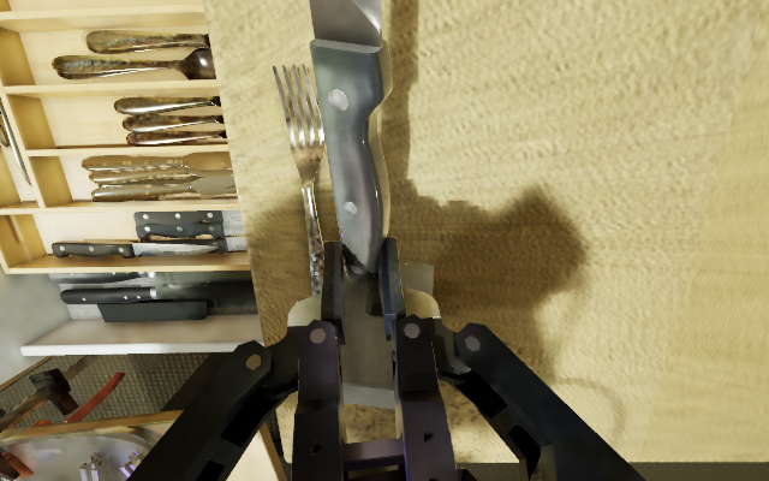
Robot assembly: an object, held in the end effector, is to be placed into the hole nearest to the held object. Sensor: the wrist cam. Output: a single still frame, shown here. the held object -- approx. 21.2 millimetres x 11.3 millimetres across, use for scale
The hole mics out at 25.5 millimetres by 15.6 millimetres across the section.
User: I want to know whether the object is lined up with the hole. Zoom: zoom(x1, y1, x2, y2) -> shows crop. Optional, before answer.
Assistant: zoom(270, 130, 460, 320)
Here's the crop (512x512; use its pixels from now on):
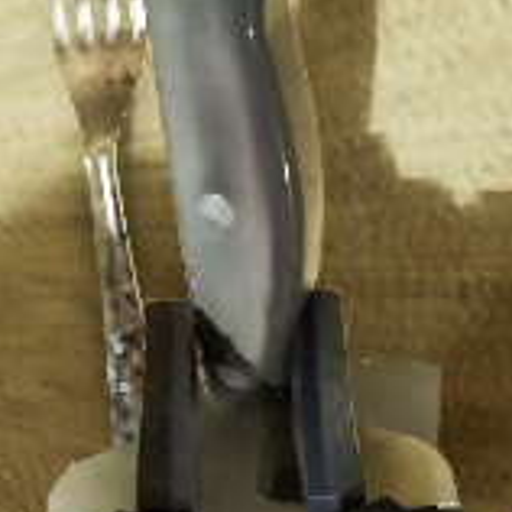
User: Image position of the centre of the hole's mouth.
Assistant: (327, 465)
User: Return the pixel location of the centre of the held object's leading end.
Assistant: (268, 409)
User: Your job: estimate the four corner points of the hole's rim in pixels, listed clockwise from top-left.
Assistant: (266, 423), (399, 433), (395, 511), (252, 499)
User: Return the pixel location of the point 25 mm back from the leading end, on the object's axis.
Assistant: (262, 327)
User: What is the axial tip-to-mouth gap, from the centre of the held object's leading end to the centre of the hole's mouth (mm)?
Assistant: 4.6
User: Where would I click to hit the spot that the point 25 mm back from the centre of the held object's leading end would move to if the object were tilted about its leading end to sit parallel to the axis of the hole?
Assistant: (250, 329)
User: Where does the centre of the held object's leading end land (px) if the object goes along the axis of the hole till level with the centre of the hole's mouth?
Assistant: (270, 422)
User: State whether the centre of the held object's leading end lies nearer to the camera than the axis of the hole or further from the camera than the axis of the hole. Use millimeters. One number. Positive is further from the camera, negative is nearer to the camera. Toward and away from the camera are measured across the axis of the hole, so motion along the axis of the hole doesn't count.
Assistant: 11.2
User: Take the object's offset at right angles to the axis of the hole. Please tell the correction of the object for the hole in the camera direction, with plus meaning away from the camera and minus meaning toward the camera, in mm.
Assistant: -11.2 mm
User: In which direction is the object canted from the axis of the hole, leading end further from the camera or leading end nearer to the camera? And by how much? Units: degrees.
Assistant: 0.5° nearer
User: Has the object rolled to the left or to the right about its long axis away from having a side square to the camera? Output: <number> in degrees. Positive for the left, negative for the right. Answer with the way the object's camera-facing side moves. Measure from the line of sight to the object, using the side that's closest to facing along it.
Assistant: 24.7
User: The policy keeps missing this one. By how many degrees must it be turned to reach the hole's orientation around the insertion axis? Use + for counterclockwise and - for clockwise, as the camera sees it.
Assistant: 12.4°
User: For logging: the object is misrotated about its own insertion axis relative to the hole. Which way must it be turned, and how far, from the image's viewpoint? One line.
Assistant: counterclockwise 12.4 degrees
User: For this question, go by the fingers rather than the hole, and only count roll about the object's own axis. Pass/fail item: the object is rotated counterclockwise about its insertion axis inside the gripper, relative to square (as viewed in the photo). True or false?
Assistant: False
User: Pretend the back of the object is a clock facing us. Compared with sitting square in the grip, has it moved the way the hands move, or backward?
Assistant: It has moved the way the hands move, 24.8°.
